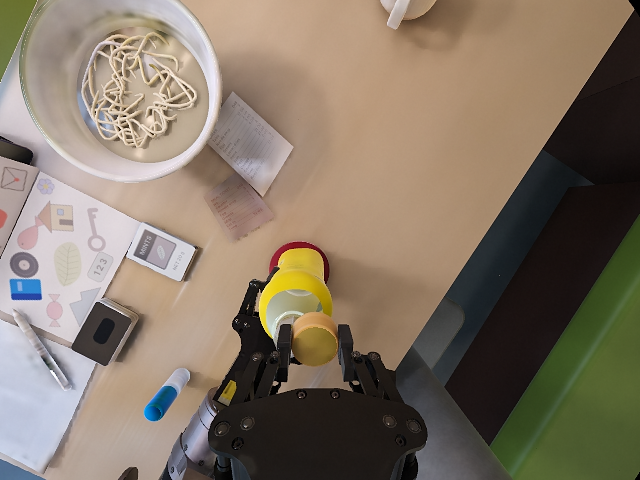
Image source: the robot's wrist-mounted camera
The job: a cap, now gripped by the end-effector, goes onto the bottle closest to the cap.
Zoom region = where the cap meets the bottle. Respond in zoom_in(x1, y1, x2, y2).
zoom_in(250, 250, 380, 380)
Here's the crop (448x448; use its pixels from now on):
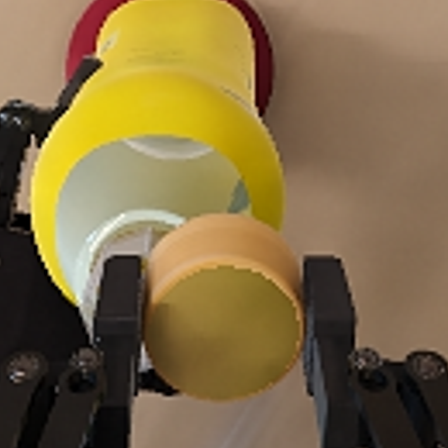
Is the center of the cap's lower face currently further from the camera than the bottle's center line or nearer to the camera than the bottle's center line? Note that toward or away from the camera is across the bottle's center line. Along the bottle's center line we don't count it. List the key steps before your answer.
Leading end at (221, 283), bottle at (143, 312)
Gap along the axis ≈ 4.3 mm
Pushed straight on, it lands at (221, 273)
Its miss has a component of 40.5 px nearer to the camera
Scale that way ≈ 4.66 px/mm
Offset = 40.5 / 4.66 = 8.7 mm
Answer: nearer
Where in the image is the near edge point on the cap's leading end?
(226, 211)
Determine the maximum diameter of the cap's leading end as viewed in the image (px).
158 px
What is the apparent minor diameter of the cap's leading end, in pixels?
140 px
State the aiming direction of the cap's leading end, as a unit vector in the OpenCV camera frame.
[-0.05, -0.23, 0.97]
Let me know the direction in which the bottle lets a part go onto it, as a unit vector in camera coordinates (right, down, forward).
[-0.04, -0.12, 0.99]
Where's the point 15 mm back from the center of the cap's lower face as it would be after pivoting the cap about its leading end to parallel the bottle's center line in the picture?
(223, 321)
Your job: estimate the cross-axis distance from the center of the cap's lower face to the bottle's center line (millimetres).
17.8 mm
